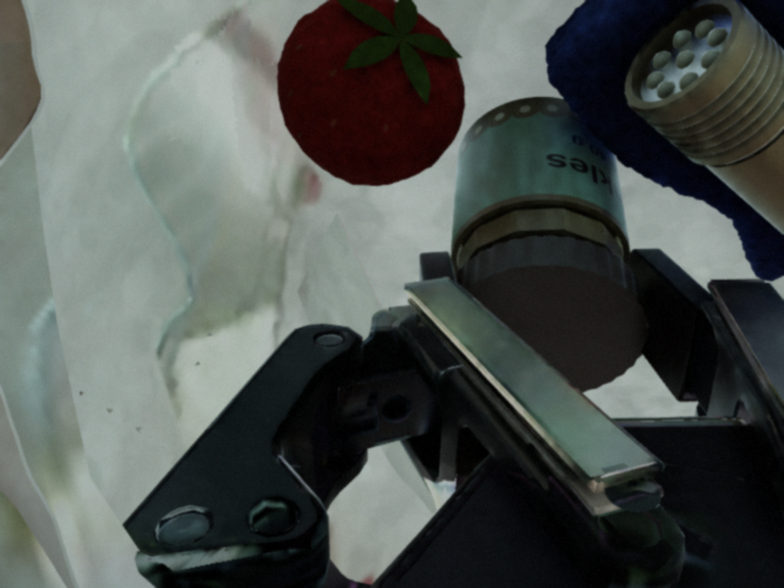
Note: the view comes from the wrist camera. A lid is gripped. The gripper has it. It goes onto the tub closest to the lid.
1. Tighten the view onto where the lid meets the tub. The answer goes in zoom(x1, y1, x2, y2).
zoom(390, 150, 710, 470)
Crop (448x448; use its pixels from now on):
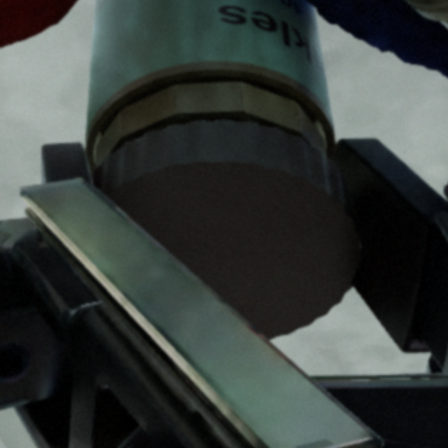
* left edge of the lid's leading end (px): (77,226)
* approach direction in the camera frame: [0.11, -0.78, 0.61]

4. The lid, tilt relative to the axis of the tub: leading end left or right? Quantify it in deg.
0°
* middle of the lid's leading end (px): (211,222)
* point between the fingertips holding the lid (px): (202,186)
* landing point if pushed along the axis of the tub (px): (210,189)

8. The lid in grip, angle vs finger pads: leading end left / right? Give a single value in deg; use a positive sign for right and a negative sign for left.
9
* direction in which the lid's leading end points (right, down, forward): [0.13, -0.71, 0.69]
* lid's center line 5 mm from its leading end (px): (212,243)
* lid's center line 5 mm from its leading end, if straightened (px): (212,245)
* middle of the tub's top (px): (208,191)

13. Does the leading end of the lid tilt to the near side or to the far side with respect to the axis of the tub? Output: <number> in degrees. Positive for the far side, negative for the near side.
6

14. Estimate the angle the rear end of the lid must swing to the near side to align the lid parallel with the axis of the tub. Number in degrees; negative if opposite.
-6
